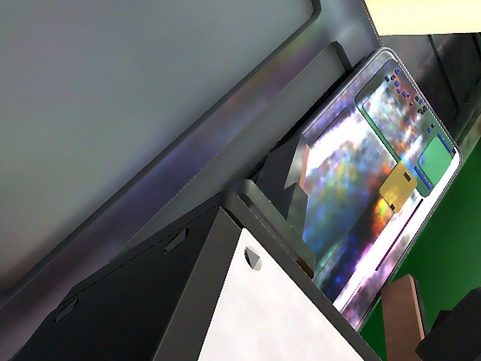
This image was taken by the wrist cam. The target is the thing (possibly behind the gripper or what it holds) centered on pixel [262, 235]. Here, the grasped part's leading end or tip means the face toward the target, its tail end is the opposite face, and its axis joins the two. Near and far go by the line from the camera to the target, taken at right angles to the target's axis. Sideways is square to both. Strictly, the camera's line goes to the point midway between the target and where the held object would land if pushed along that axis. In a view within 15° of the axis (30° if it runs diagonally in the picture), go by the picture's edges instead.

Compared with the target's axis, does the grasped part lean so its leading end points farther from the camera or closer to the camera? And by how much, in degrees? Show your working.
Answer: Leading end at [327, 222]
10 mm back along its center line: [341, 223]
If it were straight, that would be at [344, 227]
The difference has a component of 3.5 px closer to the camera
At about 1.53 px/mm, that's 3.5 / 1.53 = 2.3 mm
Its tail end leans asin(2.3 / 10) = 13° that way, so its leading end points farther from the camera
=> farther, 13 degrees
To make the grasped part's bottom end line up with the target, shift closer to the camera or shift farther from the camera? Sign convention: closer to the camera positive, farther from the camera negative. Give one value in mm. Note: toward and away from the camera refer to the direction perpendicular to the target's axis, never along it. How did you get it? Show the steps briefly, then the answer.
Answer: Leading end at [327, 222], target at [262, 235]
Gap along the axis ≈ 12.6 mm
Pushed straight in, it lands at [307, 217]
Its miss has a component of 38.0 px farther from the camera
Scale that way ≈ 1.66 px/mm
Offset = 38.0 / 1.66 = 22.9 mm
=> +22.9
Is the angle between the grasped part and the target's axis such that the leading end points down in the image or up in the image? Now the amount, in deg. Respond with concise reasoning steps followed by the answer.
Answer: Leading end at [327, 222]
10 mm back along its center line: [341, 223]
If it were straight, that would be at [344, 227]
The difference has a component of 2.4 px up in the image
At about 2.42 px/mm, that's 2.4 / 2.42 = 1.0 mm
Its tail end leans asin(1.0 / 10) = 6° that way, so its leading end points down in the image
=> down, 6 degrees
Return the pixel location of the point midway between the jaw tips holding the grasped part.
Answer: [347, 222]
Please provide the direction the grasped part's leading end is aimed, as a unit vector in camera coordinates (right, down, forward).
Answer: [-0.58, 0.14, 0.80]
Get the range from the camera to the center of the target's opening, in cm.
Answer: 20.9 cm
